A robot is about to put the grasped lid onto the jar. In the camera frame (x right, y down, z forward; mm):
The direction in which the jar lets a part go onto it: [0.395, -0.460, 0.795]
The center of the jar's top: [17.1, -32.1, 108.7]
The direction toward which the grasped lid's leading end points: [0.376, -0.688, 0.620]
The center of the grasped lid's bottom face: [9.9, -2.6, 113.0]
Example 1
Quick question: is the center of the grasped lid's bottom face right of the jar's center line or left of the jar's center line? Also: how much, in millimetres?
Left, 2 mm
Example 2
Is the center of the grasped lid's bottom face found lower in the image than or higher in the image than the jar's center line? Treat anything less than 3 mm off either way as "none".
Lower
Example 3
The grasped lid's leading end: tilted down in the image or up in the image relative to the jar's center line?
Up
